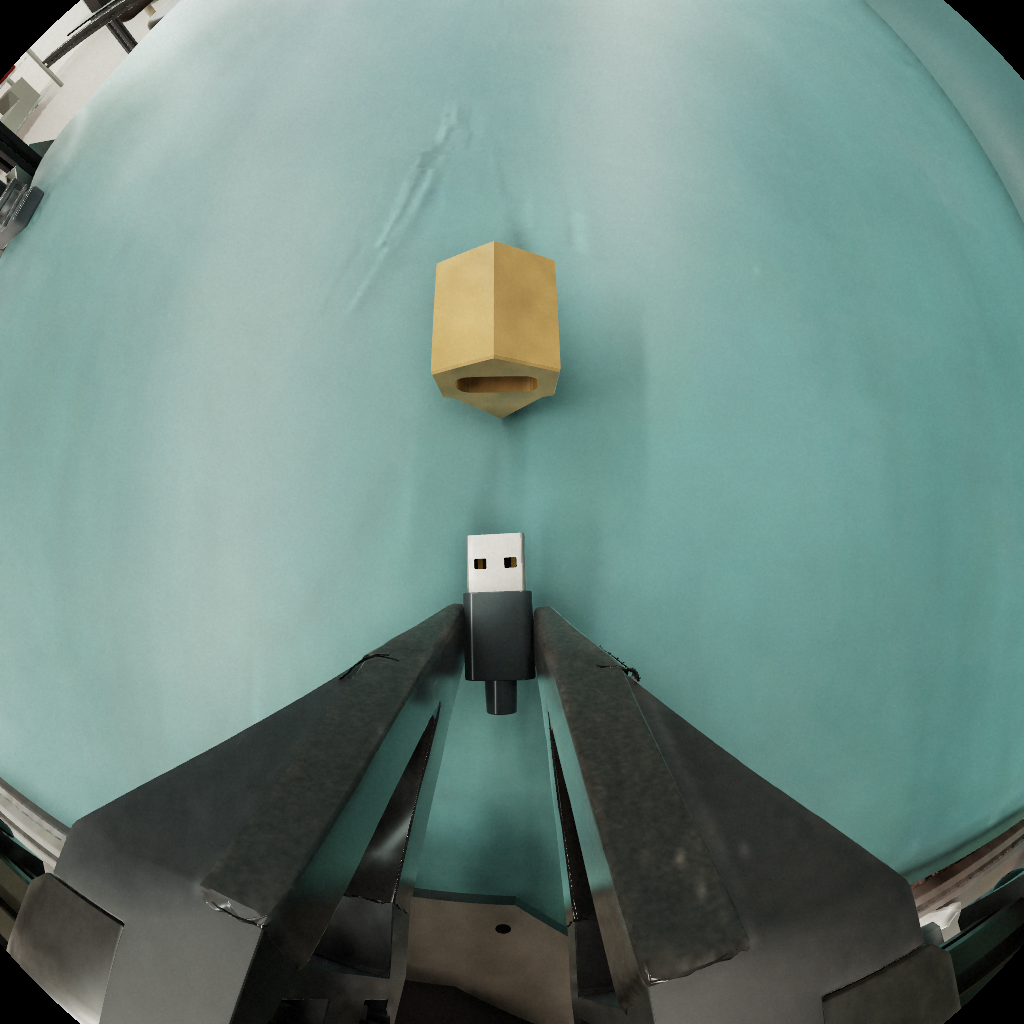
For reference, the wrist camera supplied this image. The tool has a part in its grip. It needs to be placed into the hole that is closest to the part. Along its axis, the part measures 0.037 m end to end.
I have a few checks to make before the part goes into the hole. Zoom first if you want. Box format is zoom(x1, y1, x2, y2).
zoom(310, 260, 860, 810)
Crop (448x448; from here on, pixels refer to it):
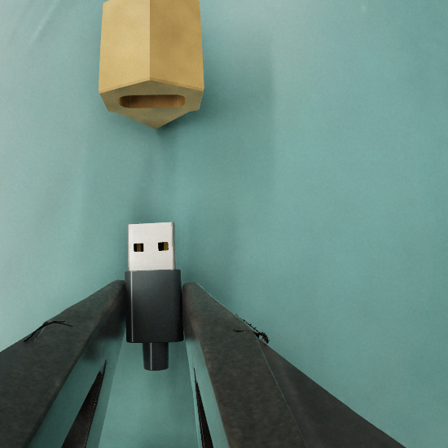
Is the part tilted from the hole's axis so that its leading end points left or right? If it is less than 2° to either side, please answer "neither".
neither
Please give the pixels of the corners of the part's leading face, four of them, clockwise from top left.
(126, 224), (173, 222), (175, 225), (130, 227)
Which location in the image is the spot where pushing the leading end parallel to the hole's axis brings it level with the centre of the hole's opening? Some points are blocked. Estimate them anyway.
(150, 108)
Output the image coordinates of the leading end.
(151, 224)
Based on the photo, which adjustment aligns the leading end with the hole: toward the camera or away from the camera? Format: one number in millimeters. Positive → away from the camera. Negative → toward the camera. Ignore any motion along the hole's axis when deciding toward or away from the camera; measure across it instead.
-6
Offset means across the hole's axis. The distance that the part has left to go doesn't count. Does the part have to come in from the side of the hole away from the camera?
Yes
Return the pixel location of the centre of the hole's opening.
(152, 101)
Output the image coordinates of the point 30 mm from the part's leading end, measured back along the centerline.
(155, 341)
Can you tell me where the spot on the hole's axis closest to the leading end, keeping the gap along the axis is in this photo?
(153, 224)
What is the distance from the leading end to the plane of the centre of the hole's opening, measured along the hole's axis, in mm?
31 mm
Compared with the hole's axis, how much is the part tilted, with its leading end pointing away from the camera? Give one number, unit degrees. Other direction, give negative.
10
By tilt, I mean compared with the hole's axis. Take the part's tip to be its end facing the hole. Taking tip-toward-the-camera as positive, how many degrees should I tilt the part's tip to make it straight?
10 degrees
